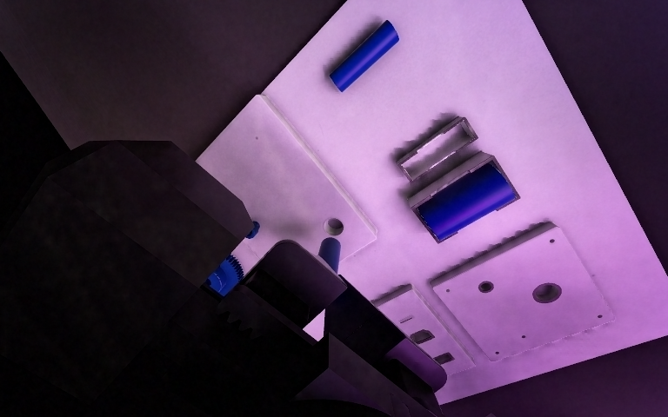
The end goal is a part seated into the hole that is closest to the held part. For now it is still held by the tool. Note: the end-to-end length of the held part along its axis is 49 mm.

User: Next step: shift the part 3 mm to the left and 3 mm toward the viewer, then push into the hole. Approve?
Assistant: No. Swing the part's back end 3.1° to the left, pivoting on its leading end. Then make that move, and guide it straight in.
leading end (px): [330, 246]
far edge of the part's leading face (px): [328, 254]
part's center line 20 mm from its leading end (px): [327, 260]
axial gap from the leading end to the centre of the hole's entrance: 26 mm
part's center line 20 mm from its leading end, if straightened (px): [326, 260]
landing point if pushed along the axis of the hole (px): [335, 230]
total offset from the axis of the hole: 4 mm
